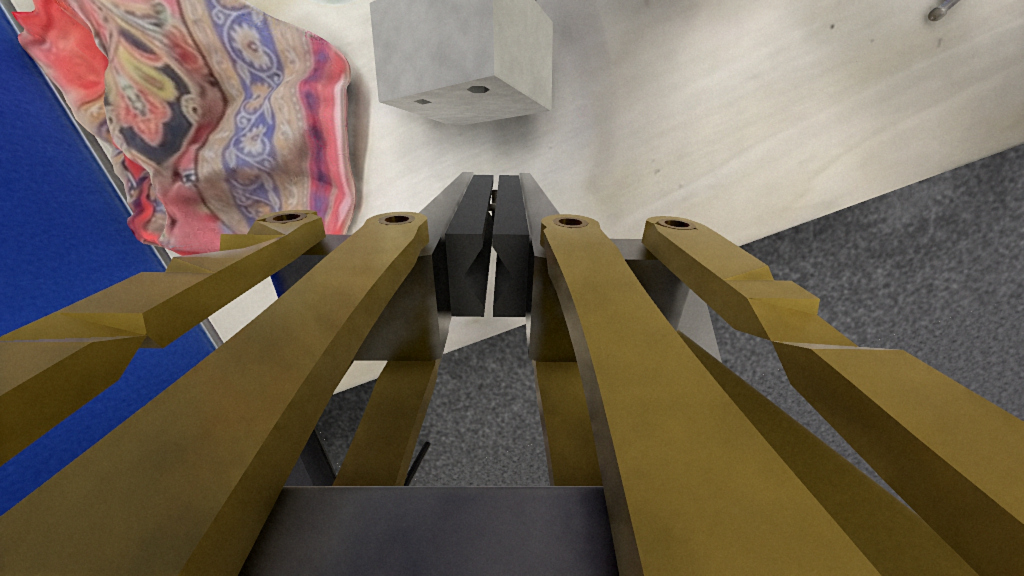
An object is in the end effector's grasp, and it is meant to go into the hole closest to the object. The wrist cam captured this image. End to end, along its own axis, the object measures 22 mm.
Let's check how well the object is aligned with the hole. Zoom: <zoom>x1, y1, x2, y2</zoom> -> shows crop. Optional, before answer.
<zoom>420, 50, 620, 250</zoom>
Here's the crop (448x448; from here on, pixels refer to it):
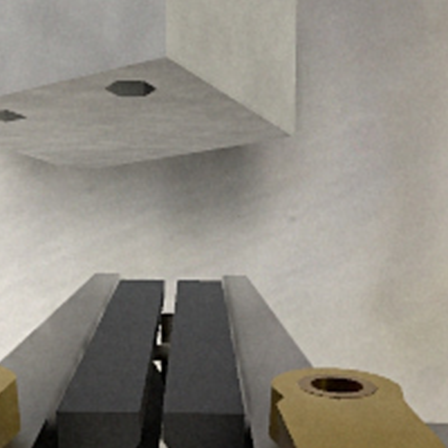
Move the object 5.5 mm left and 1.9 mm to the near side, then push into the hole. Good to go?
Not yet. Tilt the object's tail end 2° to the far side, pivoting on its leading end. Then make that move, and push it straight in.
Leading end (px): (169, 313)
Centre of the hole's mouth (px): (130, 88)
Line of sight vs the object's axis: 84°
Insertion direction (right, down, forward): [-0.01, -0.97, -0.23]
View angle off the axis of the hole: 73°
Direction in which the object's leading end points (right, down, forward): [0.00, -0.98, -0.19]
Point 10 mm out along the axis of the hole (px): (132, 156)
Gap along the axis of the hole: 34.7 mm
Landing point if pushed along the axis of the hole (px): (164, 93)
